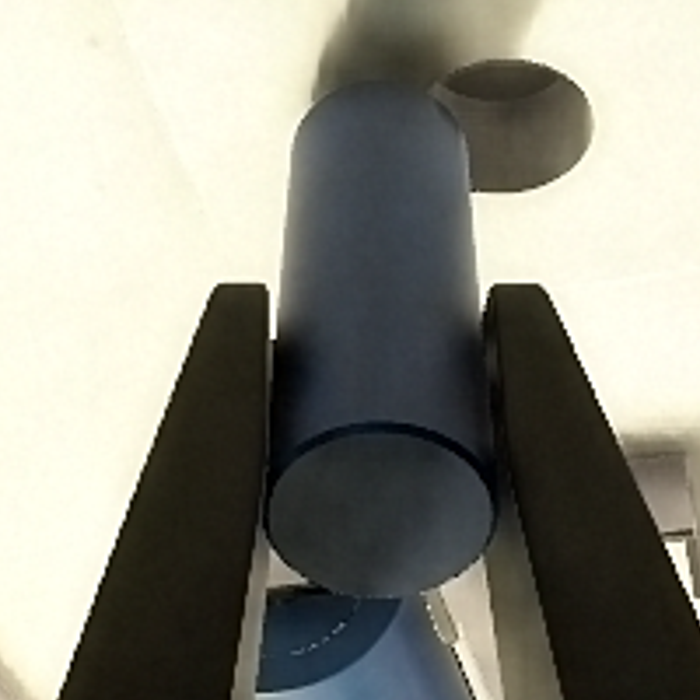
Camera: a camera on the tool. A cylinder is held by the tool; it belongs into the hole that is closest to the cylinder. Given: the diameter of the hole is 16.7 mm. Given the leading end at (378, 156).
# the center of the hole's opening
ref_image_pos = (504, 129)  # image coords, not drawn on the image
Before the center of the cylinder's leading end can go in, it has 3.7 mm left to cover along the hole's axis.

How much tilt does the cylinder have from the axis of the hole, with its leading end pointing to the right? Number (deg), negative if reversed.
-1
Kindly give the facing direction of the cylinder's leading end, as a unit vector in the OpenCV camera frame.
[-0.03, -0.58, 0.81]
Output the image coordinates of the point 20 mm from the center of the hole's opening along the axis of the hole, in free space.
(513, 287)
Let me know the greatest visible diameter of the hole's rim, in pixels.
180 px
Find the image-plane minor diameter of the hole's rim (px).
133 px
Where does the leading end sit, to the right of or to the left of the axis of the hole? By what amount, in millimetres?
Left, 11.6 mm
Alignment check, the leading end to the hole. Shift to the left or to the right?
Right
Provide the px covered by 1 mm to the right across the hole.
10.7
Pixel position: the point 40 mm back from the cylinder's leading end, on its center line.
(379, 433)
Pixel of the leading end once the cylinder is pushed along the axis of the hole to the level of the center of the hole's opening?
(379, 129)
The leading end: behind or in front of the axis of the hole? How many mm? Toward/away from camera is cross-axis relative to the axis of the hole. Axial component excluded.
In front, 0.4 mm
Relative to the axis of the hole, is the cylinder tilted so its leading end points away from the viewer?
Yes
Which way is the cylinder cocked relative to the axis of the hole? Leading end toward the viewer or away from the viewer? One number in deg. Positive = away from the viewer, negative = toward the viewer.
13
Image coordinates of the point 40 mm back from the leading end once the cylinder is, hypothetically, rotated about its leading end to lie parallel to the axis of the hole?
(372, 518)
